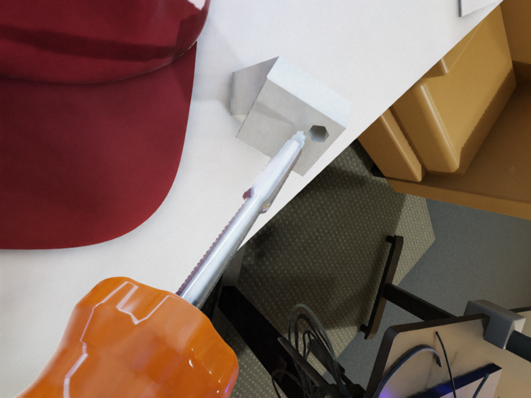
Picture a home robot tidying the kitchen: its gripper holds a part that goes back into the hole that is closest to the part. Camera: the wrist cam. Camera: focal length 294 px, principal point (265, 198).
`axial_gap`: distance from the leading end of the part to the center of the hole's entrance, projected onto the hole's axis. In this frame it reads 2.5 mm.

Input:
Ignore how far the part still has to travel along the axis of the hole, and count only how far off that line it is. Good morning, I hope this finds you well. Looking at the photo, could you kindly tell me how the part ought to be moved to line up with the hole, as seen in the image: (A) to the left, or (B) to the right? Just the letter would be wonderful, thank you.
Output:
B
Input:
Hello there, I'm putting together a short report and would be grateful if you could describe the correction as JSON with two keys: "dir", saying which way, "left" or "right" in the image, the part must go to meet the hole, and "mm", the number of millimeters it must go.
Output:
{"dir": "right", "mm": 7}
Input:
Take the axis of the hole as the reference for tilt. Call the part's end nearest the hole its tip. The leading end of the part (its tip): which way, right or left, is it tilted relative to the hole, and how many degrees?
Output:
Right, 5.9°
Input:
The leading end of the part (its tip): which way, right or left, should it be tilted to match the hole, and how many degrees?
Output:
Left, 5.9°
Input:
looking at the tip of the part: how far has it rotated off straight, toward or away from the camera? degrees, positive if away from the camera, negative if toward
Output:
+11.8°
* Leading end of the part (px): (303, 132)
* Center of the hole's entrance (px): (318, 133)
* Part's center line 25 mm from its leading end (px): (289, 153)
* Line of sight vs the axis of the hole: 33.9°
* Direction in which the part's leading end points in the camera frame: [0.34, -0.52, 0.79]
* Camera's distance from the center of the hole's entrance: 14.4 cm
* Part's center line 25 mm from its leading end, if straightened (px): (292, 165)
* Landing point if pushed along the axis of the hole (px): (304, 129)
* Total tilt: 13.1°
